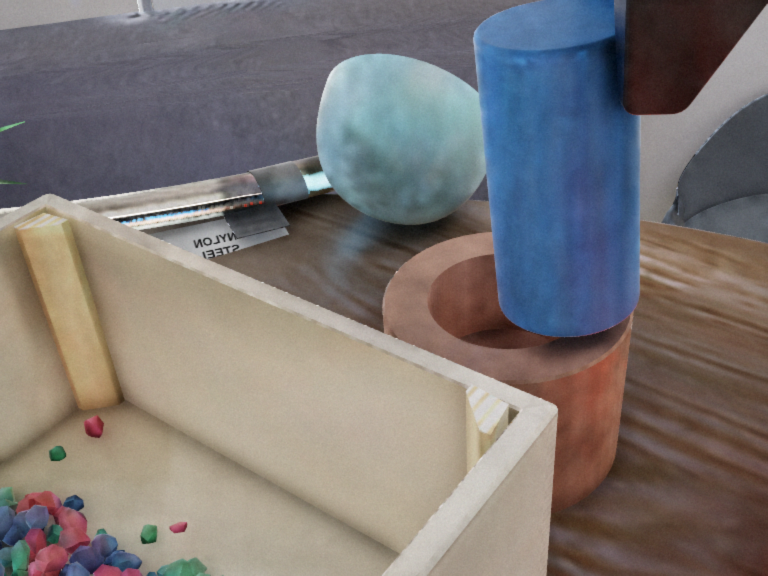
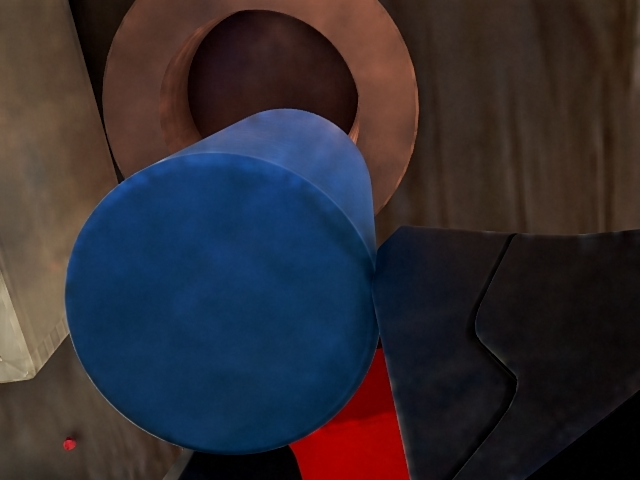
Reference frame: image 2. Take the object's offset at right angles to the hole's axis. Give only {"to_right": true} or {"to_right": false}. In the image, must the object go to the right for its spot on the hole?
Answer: {"to_right": false}
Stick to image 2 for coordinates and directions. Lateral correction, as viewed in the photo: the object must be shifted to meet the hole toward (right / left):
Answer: Left
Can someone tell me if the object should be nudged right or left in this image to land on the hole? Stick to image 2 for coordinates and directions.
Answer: It should be nudged left.
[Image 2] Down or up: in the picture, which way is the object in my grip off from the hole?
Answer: down
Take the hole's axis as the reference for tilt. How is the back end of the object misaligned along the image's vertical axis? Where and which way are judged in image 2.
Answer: Tilted up
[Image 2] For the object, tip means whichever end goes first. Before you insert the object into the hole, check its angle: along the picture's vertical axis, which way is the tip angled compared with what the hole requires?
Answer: Down
